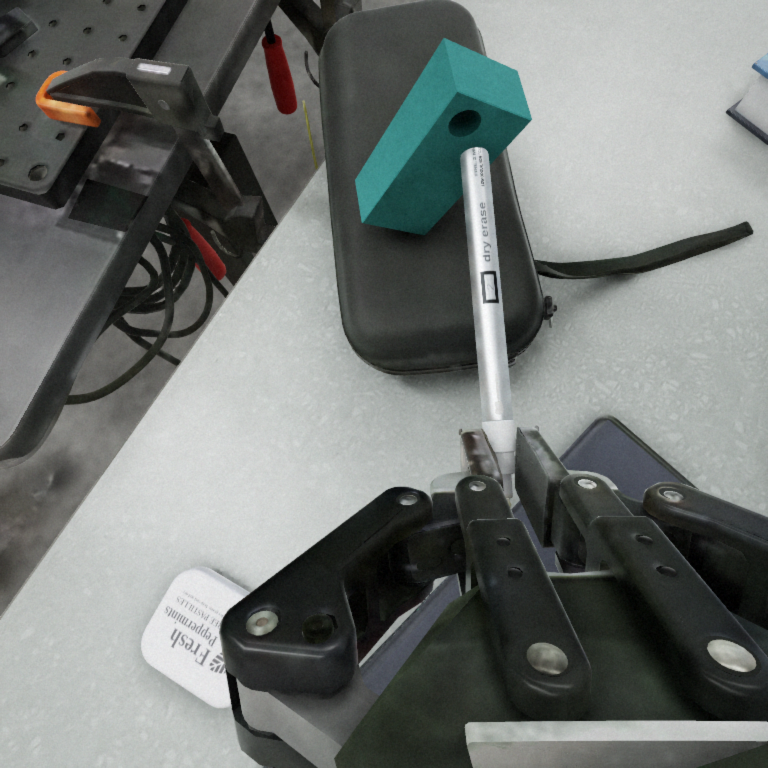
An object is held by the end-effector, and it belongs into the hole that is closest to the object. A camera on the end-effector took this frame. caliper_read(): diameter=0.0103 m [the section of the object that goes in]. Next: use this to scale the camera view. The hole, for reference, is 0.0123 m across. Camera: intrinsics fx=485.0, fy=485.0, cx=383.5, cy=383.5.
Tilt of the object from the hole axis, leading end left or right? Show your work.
Leading end at (474, 154)
50 mm back along its center line: (485, 285)
If it were straight, that would be at (503, 273)
The difference has a component of 20.6 px left
At about 2.98 px/mm, that's 20.6 / 2.98 = 6.9 mm
Its tail end leans asin(6.9 / 50) = 8° that way, so its leading end points right
Final answer: right

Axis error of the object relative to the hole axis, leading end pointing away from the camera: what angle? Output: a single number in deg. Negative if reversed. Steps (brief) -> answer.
If it were straight, the object would be seen about 51° from end-on
It's seen about 59° from end-on
Its tail end leans 59 - 51 = 8° away from the camera, so its leading end points toward the camera
Final answer: -8

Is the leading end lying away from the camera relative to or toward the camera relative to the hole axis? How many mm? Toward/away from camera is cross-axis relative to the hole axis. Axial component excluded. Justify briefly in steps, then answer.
Leading end at (474, 154), hole at (464, 123)
Gap along the axis ≈ 12.1 mm
Pushed straight in, it lands at (467, 128)
Its miss has a component of 5.3 px away from the camera
Scale that way ≈ 1.97 px/mm
Offset = 5.3 / 1.97 = 2.7 mm
Final answer: away, 2.7 mm
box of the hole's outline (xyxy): [448, 110, 481, 136]
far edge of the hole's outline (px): (467, 135)
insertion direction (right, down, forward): [-0.15, -0.95, 0.29]
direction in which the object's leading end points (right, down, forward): [-0.06, -0.99, 0.12]
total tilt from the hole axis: 11 deg
